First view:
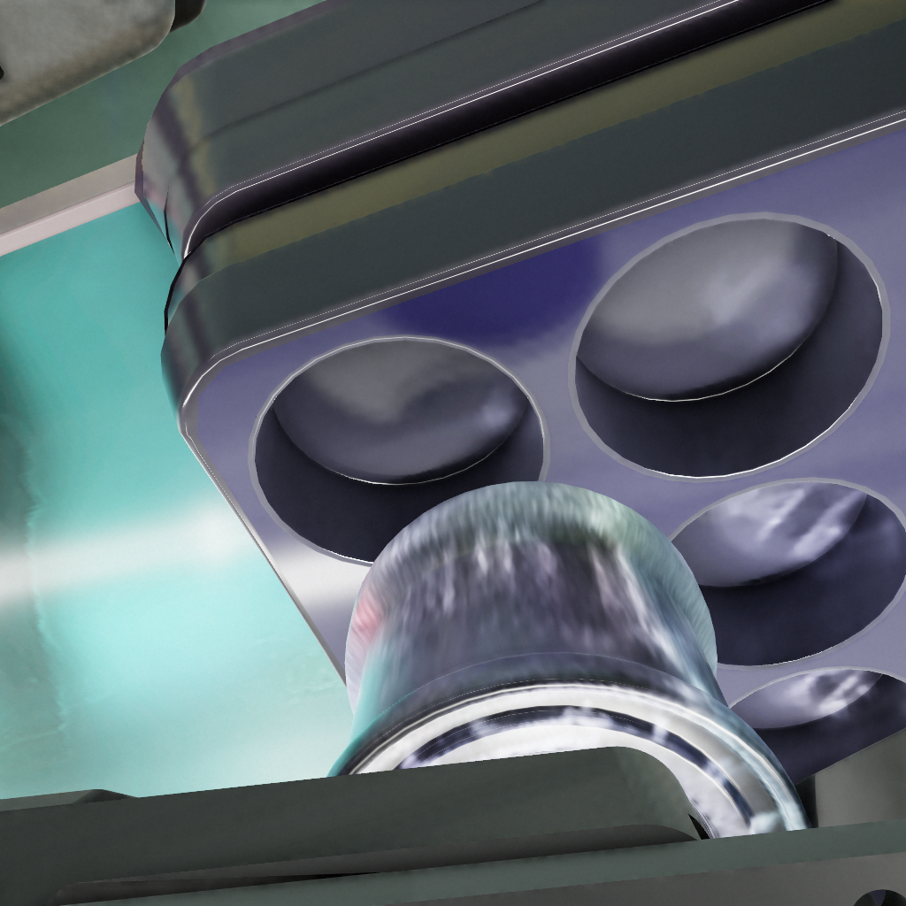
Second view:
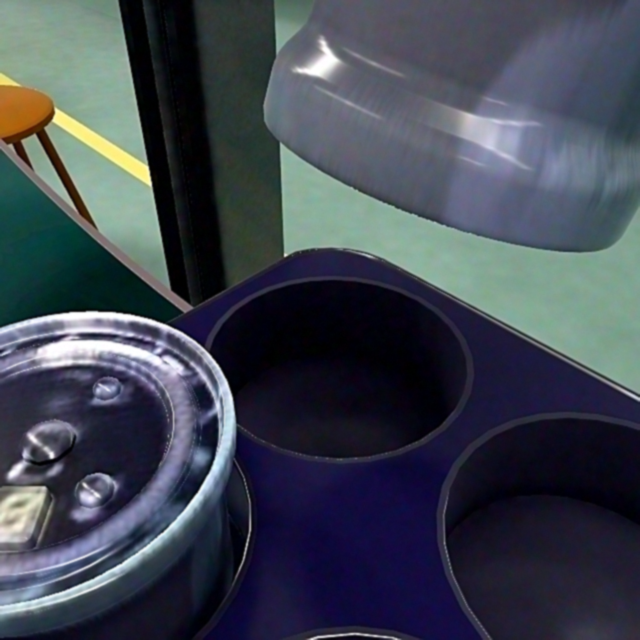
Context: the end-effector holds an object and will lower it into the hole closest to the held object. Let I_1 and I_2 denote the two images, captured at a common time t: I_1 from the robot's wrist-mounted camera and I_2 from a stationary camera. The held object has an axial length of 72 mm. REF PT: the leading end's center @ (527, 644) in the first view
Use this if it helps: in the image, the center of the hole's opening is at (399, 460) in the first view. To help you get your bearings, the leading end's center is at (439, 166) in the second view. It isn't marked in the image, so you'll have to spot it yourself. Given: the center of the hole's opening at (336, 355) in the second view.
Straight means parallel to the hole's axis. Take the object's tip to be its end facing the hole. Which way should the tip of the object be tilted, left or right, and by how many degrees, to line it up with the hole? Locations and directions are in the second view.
Right, 15 degrees
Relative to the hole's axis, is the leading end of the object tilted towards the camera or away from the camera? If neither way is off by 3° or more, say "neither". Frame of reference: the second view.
towards
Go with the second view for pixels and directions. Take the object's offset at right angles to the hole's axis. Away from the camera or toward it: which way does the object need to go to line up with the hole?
away
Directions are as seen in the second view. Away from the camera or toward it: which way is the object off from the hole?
toward
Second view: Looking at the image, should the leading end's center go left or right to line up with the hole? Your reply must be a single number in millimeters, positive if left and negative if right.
20
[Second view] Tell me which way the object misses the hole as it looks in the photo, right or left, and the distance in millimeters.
Right, 20 millimeters
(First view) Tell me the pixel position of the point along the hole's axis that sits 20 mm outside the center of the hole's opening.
(398, 512)
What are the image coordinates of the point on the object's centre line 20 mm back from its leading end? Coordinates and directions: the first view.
(533, 699)
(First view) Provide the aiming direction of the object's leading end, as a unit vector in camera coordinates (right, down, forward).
[0.01, -0.33, 0.94]
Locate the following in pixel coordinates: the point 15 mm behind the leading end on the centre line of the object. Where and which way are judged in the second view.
(470, 88)
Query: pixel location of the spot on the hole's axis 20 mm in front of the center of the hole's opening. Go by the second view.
(338, 301)
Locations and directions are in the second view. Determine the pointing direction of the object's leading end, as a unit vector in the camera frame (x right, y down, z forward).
[-0.28, 0.83, 0.49]
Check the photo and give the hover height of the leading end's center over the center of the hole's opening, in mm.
70
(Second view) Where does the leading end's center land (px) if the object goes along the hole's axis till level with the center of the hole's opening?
(407, 410)
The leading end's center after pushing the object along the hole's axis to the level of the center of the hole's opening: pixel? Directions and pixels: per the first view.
(504, 433)
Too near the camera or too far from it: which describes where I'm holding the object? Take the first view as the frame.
Too near the camera.
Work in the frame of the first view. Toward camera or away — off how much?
7 mm toward the camera.
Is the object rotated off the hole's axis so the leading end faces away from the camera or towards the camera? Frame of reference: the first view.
away
